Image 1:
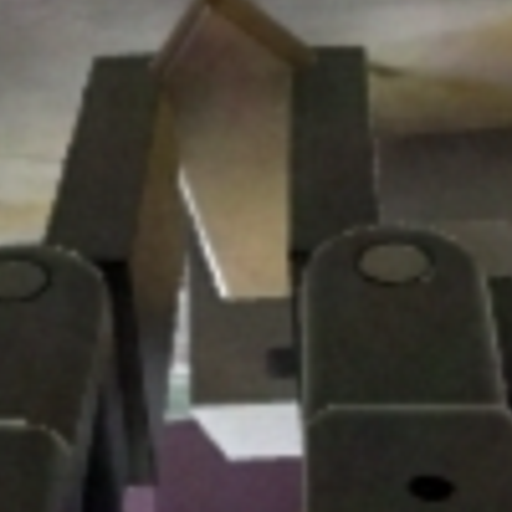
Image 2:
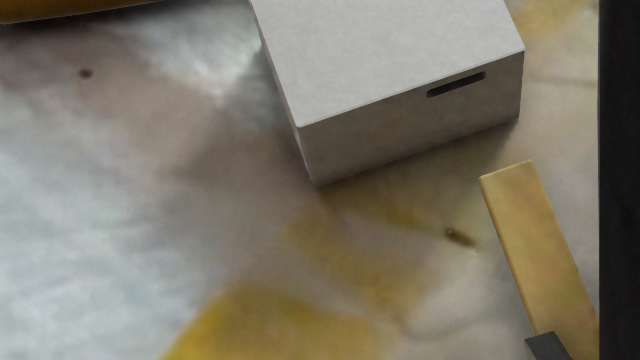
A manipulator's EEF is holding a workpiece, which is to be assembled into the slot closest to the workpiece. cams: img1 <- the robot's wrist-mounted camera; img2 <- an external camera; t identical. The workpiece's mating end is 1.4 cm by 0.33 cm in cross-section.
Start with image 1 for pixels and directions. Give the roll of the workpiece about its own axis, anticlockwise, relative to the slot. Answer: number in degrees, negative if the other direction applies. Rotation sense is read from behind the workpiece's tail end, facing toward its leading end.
-1

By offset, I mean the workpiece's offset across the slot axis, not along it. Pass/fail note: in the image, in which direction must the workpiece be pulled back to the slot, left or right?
Right

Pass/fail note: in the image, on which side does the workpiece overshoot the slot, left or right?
Left

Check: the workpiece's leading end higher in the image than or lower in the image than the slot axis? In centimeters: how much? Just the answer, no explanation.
higher, 0.46 cm

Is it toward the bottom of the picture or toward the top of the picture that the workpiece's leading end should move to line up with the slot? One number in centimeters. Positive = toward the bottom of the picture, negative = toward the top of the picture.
0.46

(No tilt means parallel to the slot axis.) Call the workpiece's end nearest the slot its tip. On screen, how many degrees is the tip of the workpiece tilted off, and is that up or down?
5°, down

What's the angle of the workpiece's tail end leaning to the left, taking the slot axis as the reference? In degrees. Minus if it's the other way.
-1
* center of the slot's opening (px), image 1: x=323, y=360
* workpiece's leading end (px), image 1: x=280, y=285
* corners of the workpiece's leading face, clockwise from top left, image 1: x=221, y=275, x=338, y=269, x=339, y=296, x=222, y=301
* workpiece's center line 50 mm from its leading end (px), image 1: x=239, y=112
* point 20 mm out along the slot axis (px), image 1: x=312, y=327
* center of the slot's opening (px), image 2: x=456, y=84
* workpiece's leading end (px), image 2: x=503, y=168
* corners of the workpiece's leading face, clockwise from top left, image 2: x=476, y=175, x=532, y=157, x=530, y=161, x=476, y=179
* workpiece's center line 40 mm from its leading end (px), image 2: x=567, y=330
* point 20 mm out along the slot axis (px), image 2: x=487, y=157
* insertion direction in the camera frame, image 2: [-0.31, -0.86, 0.41]
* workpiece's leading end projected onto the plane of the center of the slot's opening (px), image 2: x=469, y=89
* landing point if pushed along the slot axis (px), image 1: x=295, y=325
